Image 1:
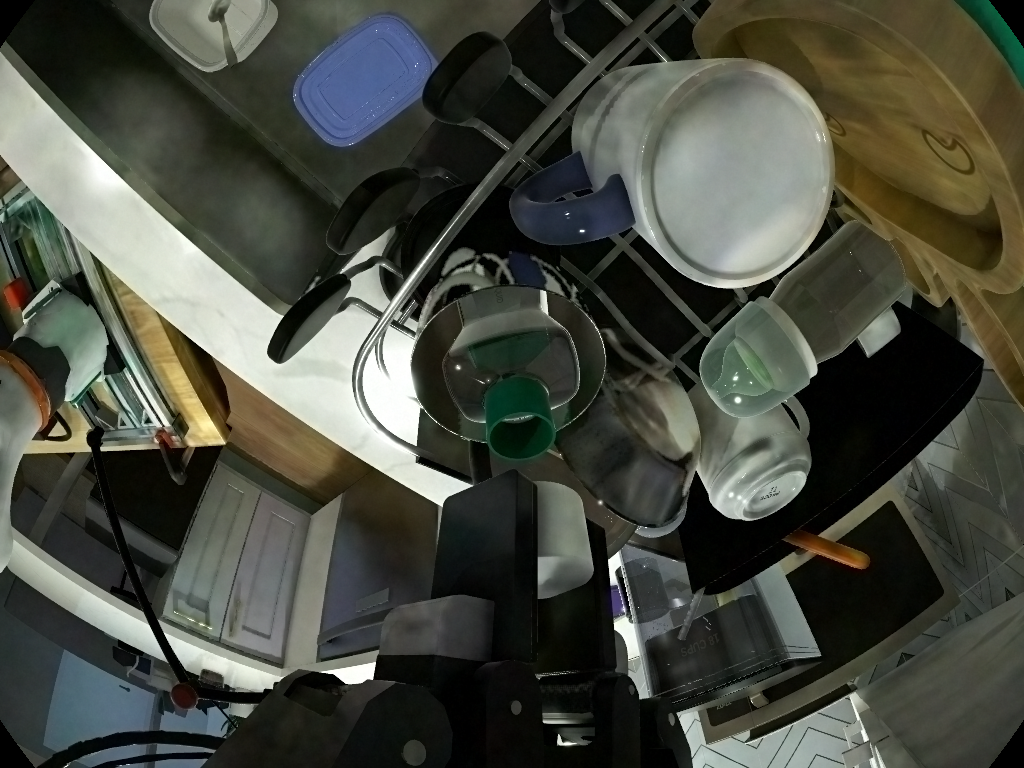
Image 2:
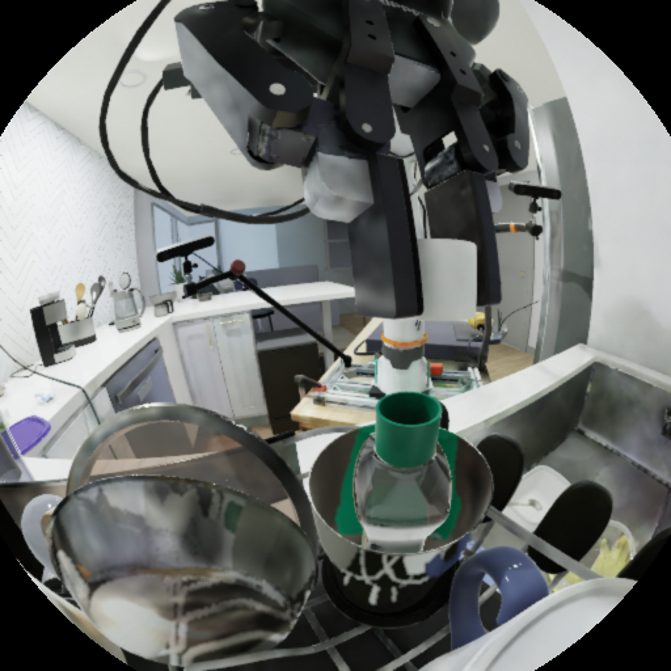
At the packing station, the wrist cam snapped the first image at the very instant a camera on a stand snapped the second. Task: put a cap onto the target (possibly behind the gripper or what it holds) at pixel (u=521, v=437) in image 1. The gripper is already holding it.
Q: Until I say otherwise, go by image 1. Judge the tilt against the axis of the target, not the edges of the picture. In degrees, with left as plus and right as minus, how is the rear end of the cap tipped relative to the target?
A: +3°
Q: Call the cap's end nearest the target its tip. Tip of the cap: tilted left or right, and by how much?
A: Right by 3°
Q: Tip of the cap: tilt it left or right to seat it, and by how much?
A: Left by 3°
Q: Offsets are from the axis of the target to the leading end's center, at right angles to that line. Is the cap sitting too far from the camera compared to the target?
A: No
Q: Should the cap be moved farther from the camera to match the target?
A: Yes
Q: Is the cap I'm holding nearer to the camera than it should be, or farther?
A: It's nearer than it should be.
